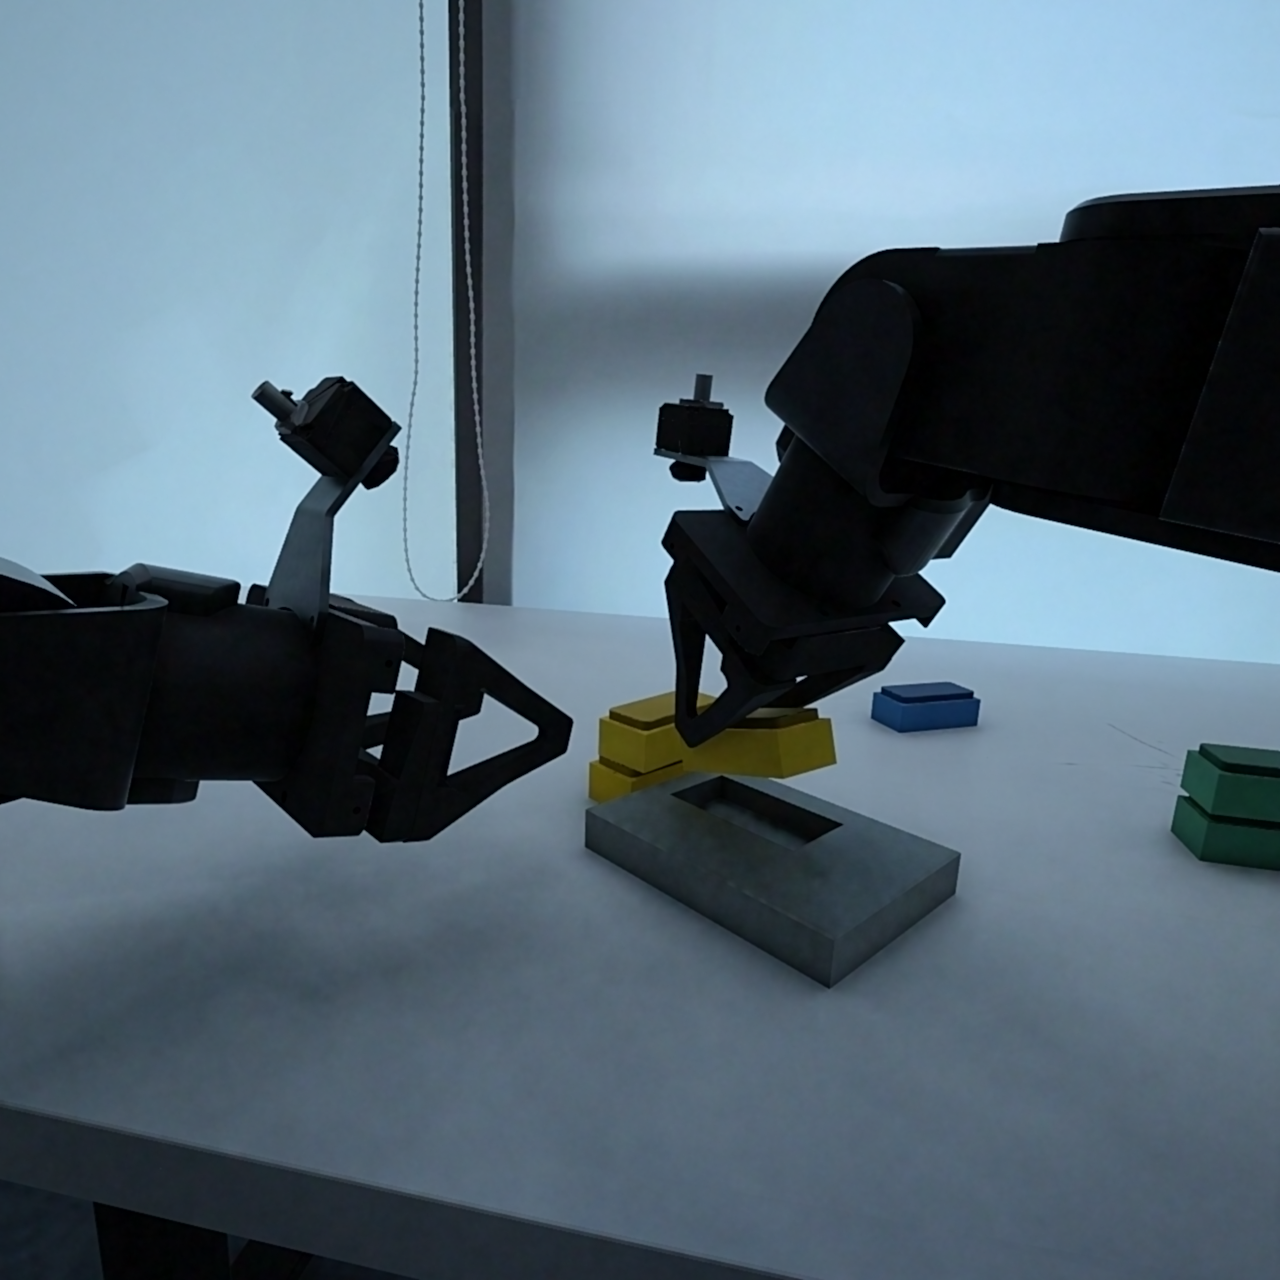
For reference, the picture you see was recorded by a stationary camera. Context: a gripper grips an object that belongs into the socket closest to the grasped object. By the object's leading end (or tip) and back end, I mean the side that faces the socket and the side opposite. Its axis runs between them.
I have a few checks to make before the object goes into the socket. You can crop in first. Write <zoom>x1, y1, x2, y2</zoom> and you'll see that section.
<zoom>600, 640, 950, 990</zoom>
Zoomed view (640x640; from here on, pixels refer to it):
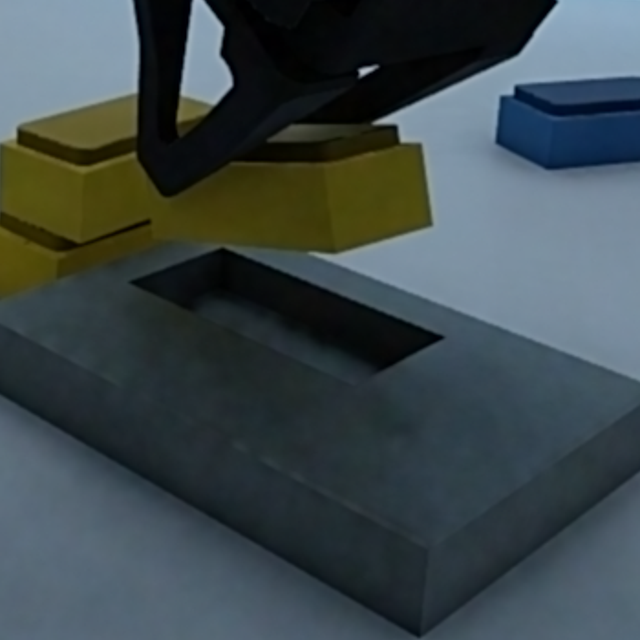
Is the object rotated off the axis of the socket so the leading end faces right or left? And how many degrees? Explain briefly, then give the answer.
Leading end at (286, 233)
20 mm back along its center line: (275, 149)
If it were straight, that would be at (292, 152)
The difference has a component of 17.7 px left
At about 4.28 px/mm, that's 17.7 / 4.28 = 4.1 mm
Its back end leans asin(4.1 / 20) = 12° that way, so its leading end points right
So: 12 degrees right
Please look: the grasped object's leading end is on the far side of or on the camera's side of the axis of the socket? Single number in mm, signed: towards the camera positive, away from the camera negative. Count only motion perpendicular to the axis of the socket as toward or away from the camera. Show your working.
Leading end at (286, 233), socket at (281, 308)
Gap along the axis ≈ 19.5 mm
Pushed straight in, it lands at (280, 309)
Its miss has a component of 0.4 px towards the camera
Scale that way ≈ 1.74 px/mm
Offset = 0.4 / 1.74 = 0.2 mm
So: 0.2
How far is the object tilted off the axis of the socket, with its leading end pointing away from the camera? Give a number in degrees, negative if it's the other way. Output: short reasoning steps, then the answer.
If it were straight, the object would be seen about 69° from end-on
It's seen about 80° from end-on
Its back end leans 80 - 69 = 11° away from the camera, so its leading end points towards the camera
So: -11
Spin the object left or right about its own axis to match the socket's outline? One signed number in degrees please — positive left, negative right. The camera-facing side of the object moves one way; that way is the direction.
-8
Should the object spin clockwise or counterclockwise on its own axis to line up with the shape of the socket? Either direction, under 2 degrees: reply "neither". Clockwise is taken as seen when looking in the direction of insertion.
Counterclockwise
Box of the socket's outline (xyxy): [126, 246, 446, 385]
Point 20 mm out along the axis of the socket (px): (287, 230)
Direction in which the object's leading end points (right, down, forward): [0.13, 0.99, -0.01]
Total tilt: 17 degrees
